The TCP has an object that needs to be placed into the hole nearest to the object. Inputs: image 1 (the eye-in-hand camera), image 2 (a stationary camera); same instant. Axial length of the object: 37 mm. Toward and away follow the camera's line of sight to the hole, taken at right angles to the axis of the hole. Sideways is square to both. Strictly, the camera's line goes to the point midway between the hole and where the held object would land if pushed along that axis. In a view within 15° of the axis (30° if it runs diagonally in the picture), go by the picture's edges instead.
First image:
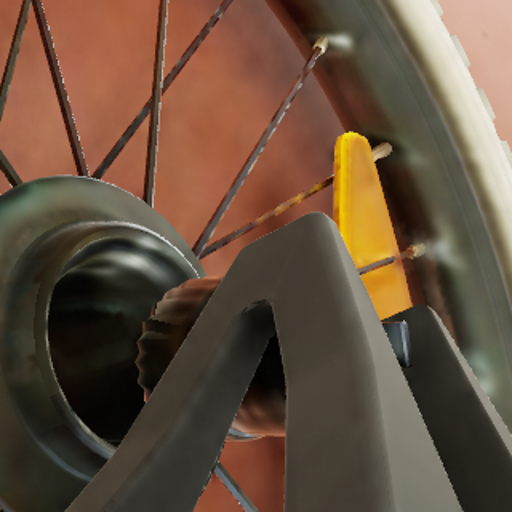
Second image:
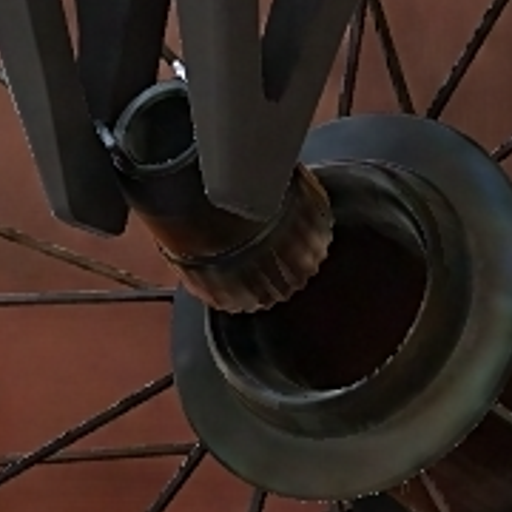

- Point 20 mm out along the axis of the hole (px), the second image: (252, 234)
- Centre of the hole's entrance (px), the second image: (319, 282)
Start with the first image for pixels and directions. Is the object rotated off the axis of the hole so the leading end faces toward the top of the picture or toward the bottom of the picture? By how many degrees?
Up, 9 degrees
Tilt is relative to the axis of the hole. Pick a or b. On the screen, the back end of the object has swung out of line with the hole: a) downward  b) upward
a
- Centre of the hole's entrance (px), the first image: (140, 339)
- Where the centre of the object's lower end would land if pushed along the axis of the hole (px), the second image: (291, 268)
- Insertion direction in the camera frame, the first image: [-0.76, 0.33, 0.56]
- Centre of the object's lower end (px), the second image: (265, 249)
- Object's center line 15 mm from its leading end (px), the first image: (259, 356)
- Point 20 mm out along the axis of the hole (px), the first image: (233, 308)
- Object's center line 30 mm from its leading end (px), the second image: (167, 131)
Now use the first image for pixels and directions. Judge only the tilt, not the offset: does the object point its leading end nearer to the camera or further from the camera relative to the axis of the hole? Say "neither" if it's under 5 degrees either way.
Further
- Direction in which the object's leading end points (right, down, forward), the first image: [-0.71, 0.16, 0.69]
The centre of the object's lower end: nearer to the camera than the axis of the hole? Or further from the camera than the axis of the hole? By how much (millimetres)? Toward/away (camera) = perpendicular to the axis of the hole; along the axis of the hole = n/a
Further, 2 mm
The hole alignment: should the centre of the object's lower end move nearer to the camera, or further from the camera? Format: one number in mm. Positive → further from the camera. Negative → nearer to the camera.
-2
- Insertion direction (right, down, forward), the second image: [0.41, 0.33, 0.85]
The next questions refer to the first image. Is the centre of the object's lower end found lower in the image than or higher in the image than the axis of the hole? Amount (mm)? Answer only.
Lower, 5 mm
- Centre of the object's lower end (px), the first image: (193, 358)
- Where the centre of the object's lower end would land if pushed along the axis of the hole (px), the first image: (157, 369)
